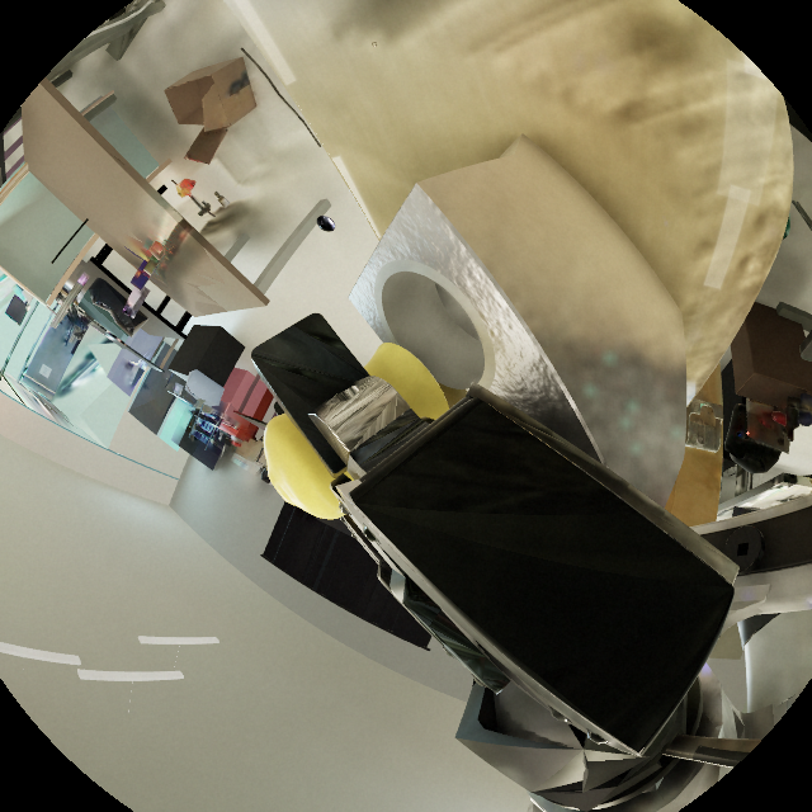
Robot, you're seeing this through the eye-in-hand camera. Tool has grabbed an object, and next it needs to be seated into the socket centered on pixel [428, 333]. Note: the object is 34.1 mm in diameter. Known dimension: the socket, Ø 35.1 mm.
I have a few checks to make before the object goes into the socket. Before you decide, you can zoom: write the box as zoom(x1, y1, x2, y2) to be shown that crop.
zoom(200, 170, 590, 560)
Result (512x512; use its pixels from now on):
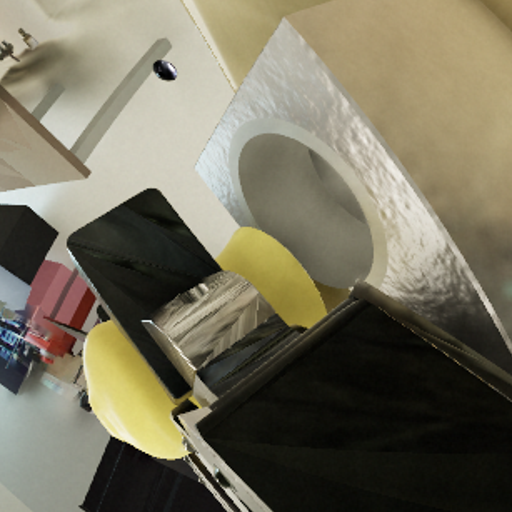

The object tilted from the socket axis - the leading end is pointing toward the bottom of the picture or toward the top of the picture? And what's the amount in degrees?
4 degrees down

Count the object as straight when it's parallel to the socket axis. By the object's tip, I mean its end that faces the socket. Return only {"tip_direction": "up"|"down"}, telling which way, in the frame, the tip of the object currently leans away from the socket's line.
{"tip_direction": "down"}

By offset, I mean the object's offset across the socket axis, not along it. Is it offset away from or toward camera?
Away

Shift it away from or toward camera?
Toward

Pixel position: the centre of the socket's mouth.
[299, 215]

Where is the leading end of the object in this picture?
[278, 290]

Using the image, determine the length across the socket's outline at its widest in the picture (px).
181

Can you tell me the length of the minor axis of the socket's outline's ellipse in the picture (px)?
96

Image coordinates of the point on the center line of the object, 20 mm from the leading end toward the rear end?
[210, 339]

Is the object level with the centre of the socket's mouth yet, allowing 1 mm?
no

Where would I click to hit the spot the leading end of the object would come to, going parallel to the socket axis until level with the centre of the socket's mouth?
[291, 278]

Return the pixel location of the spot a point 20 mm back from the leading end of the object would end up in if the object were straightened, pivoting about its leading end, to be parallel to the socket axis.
[214, 345]

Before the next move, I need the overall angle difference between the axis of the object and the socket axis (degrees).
4
